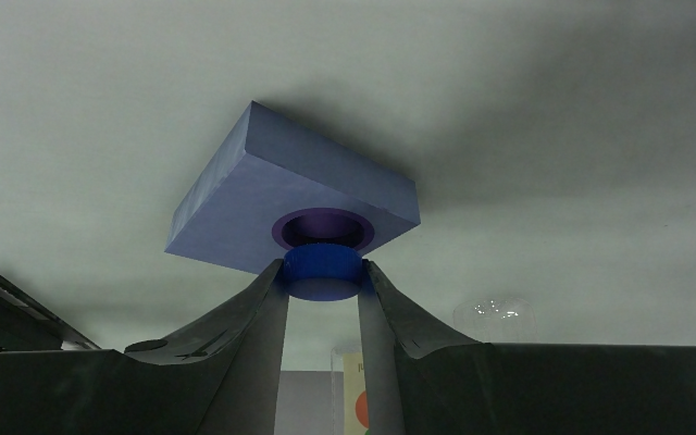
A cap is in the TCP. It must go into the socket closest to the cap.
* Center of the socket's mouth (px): (323, 235)
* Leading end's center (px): (323, 260)
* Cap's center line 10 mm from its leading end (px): (322, 284)
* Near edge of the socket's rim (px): (323, 213)
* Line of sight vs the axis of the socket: 61 degrees
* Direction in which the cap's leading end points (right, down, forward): [-0.01, -0.87, 0.49]
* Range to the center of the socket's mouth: 15.1 cm
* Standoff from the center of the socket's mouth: 9.6 mm
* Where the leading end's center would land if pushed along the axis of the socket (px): (323, 238)
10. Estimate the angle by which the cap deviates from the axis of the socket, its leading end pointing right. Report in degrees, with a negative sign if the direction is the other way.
1
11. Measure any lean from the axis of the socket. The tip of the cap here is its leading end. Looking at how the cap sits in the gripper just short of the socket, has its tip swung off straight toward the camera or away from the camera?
Its tip has swung 2° toward the camera.
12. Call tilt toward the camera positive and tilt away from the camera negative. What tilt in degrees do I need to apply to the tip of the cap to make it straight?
-2°
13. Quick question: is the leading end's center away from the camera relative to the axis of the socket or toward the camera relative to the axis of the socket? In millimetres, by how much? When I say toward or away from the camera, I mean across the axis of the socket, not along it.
2.4 mm away
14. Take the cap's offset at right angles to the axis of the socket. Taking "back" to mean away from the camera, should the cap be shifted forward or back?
forward
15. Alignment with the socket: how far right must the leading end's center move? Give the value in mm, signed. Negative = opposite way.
-0.1
